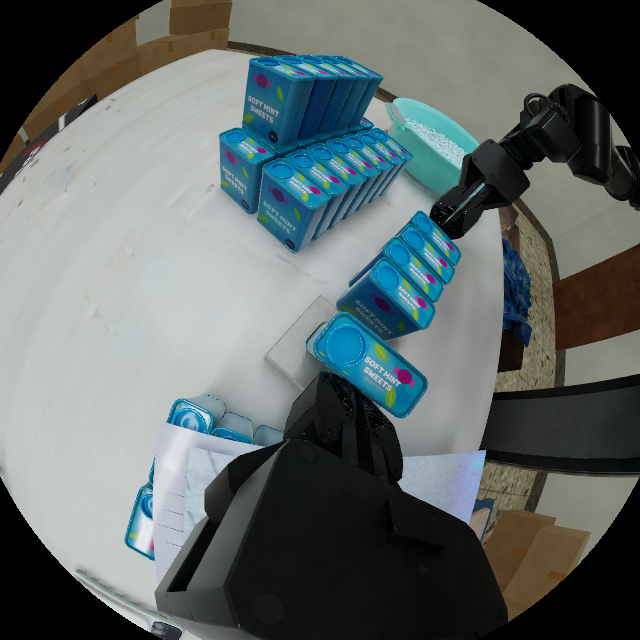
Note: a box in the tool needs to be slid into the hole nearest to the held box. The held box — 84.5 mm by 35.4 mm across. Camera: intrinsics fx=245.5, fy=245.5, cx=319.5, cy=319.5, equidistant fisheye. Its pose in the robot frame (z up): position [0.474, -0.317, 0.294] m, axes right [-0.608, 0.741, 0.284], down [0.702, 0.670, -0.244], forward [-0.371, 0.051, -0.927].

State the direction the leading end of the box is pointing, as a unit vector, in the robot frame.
[-0.23, 0.04, -0.97]
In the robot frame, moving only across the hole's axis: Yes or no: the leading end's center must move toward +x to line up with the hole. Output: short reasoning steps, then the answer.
Move toward the bottom of the picture ≈ -1.5 mm, along [0.59, 0.81, 0.00]
Move away from the viewer ≈ 4.3 mm, along [-0.81, 0.59, 0.00]
x: -1.5 × 0.59 + 4.3 × -0.81 = -4.4 mm
Answer: No
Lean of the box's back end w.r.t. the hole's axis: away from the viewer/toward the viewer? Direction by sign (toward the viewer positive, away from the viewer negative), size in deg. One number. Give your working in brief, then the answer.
Leading end at [344, 359]
50 mm back along its center line: [356, 363]
If it were straight, that would be at [366, 354]
The difference has a component of 11.1 px toward the viewer
At about 1.05 px/mm, that's 11.1 / 1.05 = 10.6 mm
Its back end leans asin(10.6 / 50) = 12° that way, so its leading end points away from the viewer
Answer: +12
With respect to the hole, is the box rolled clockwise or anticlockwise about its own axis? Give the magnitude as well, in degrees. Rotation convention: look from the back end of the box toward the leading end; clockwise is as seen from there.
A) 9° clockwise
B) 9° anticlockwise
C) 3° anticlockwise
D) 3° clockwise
C
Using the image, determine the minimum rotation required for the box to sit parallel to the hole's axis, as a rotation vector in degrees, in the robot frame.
[-2, -13, 0]
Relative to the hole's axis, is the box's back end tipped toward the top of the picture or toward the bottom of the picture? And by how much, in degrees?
Down, 6°
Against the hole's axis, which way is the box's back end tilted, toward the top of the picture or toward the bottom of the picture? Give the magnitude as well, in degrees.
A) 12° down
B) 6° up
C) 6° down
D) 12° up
C
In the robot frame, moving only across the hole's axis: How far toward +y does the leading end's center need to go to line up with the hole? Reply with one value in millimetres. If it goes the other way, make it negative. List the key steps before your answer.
Move toward the bottom of the picture ≈ -1.5 mm, along [0.59, 0.81, 0.00]
Move away from the viewer ≈ 4.3 mm, along [-0.81, 0.59, 0.00]
y: -1.5 × 0.81 + 4.3 × 0.59 = 1.3 mm
Answer: +1.3
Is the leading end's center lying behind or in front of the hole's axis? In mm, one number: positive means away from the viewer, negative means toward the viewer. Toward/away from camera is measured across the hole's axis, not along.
-4.3
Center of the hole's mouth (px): [344, 358]
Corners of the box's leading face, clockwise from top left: [323, 321], [384, 370], [364, 396], [302, 347]
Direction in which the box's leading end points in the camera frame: [-0.10, 0.10, 0.99]
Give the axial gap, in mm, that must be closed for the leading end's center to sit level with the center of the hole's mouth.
Hard to tell at this size: probably 0 to 19 mm. A closer look would settle it.
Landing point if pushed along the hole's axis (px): [341, 360]
